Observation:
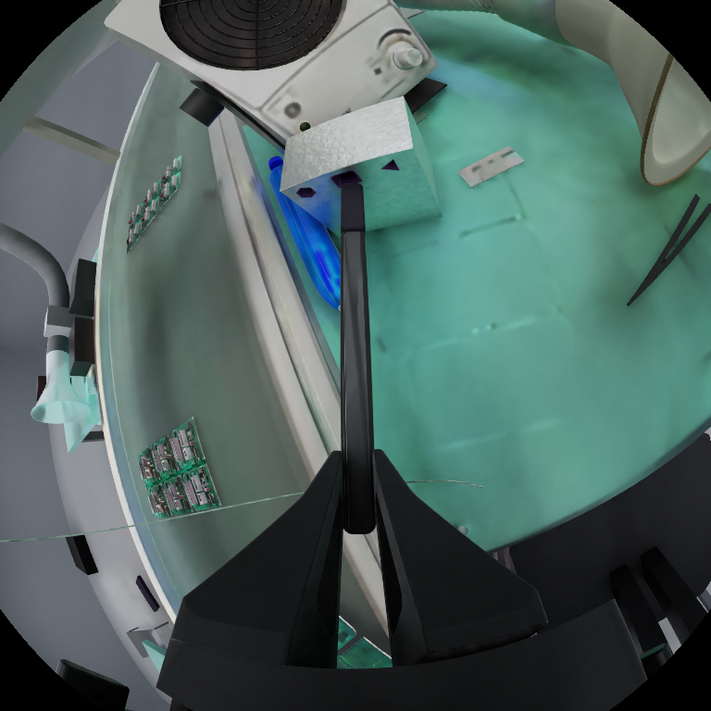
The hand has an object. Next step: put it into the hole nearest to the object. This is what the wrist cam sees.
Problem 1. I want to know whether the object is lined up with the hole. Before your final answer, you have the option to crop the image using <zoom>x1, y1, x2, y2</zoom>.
<zoom>270, 150, 410, 290</zoom>
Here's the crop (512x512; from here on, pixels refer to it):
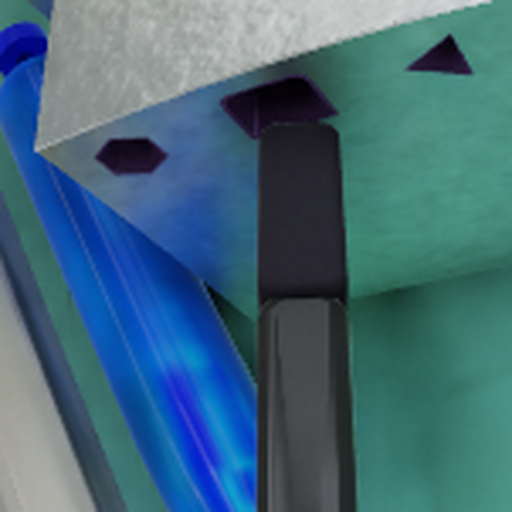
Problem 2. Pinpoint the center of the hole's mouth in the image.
[277, 106]
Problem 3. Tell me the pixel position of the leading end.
[299, 142]
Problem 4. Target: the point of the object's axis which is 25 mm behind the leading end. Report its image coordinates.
[301, 247]
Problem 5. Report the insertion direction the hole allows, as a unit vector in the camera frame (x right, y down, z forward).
[-0.02, -1.00, 0.09]
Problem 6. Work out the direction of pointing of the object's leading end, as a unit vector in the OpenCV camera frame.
[-0.02, -0.94, 0.33]
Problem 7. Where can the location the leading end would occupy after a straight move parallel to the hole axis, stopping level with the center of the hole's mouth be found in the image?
[299, 125]
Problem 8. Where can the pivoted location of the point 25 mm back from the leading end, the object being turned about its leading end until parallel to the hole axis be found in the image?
[301, 273]
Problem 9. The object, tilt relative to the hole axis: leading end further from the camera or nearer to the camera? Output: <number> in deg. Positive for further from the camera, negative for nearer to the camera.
14
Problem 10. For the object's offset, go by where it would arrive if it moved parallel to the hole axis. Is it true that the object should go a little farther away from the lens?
No
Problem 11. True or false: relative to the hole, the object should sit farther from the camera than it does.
False
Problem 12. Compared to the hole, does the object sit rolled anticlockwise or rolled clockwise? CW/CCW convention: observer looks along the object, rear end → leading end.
Clockwise
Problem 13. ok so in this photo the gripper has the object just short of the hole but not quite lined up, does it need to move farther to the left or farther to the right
farther to the left
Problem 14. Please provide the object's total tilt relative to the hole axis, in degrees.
14
